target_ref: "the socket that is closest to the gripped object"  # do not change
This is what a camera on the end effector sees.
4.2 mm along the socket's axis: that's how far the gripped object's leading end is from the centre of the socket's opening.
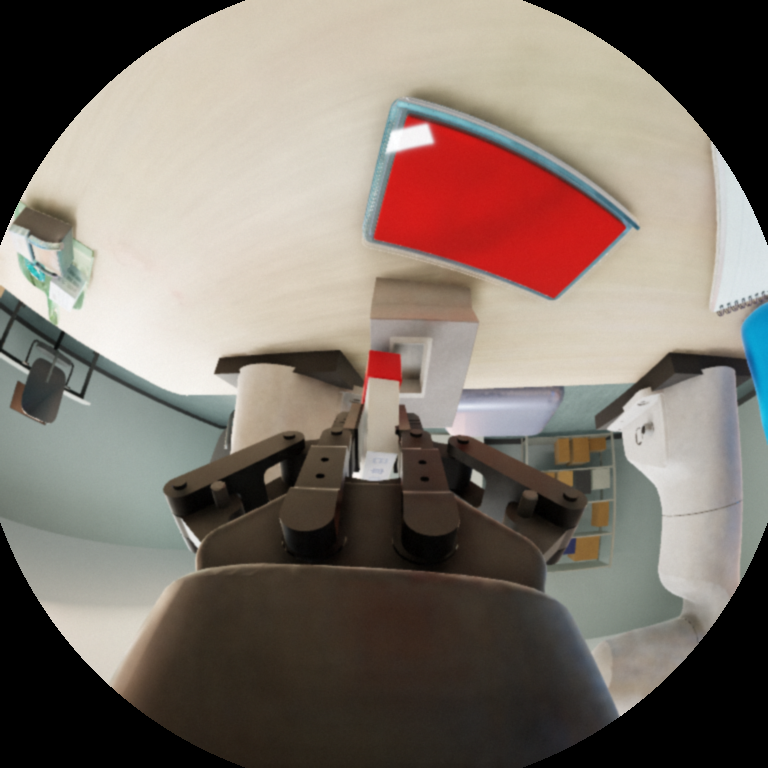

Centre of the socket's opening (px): (408, 370)
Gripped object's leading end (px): (380, 376)
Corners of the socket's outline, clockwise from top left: (393, 342), (428, 343), (421, 393), (391, 393)
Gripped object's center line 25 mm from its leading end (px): (379, 406)
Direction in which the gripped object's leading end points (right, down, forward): [0.01, -0.68, 0.73]
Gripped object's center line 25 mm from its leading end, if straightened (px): (379, 406)
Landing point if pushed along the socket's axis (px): (380, 372)
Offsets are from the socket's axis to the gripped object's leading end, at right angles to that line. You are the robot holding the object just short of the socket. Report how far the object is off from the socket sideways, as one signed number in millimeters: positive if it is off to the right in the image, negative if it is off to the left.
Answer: -18 mm
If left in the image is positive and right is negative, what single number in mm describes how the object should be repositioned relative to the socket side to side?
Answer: -18 mm
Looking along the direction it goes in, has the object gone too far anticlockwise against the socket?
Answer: No
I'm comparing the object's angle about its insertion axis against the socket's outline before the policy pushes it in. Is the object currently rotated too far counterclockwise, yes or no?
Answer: No.
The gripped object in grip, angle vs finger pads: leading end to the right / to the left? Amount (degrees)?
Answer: 0 degrees
